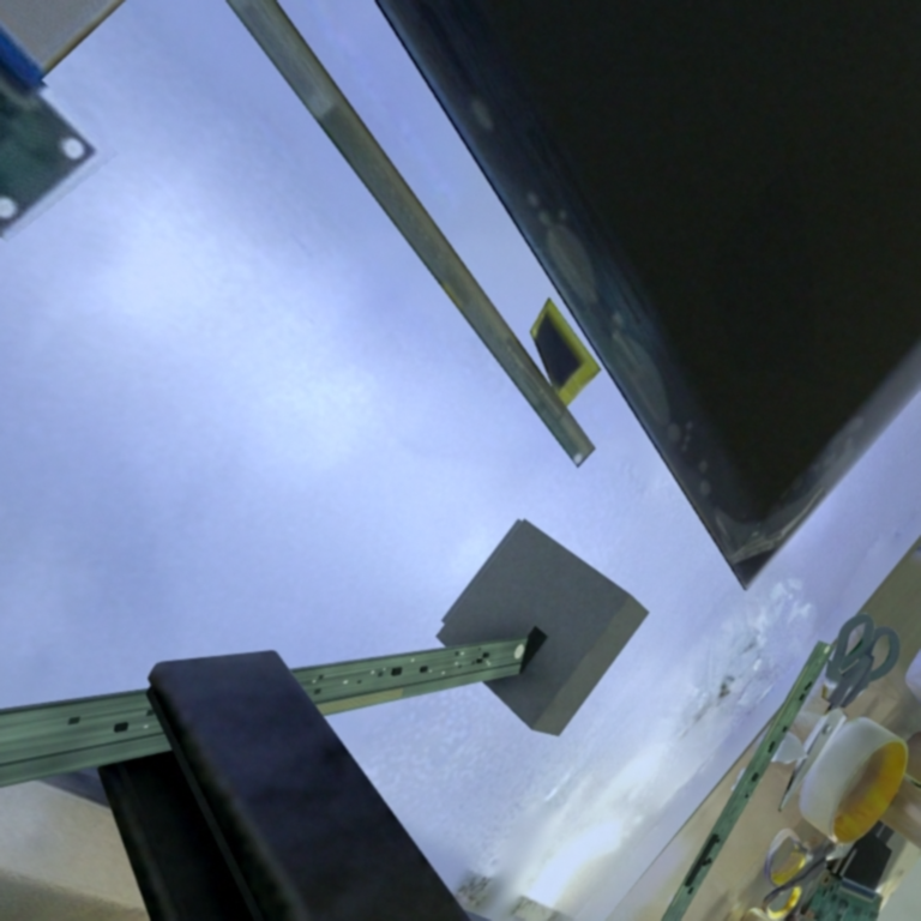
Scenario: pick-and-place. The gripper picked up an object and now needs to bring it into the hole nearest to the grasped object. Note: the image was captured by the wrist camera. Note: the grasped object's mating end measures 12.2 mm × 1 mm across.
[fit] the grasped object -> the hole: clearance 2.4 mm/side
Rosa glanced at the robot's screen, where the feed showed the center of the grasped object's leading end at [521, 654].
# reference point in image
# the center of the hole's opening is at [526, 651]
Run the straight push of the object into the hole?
Not yet. Tilt the object's tail end 17 deg up in the image and 2 deg towards the camera, pivoting on its leading end. Twist it 16 deg clockwise, as seen from its tail end. Then guide it straight in.
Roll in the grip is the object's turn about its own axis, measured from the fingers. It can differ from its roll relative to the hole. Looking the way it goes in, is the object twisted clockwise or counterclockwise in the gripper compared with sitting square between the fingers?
It's twisted counterclockwise in the gripper.
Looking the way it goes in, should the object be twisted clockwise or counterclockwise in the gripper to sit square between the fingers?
It should be twisted clockwise in the gripper.
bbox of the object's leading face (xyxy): [515, 635, 528, 673]
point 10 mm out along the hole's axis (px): [514, 646]
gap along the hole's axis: 4 mm
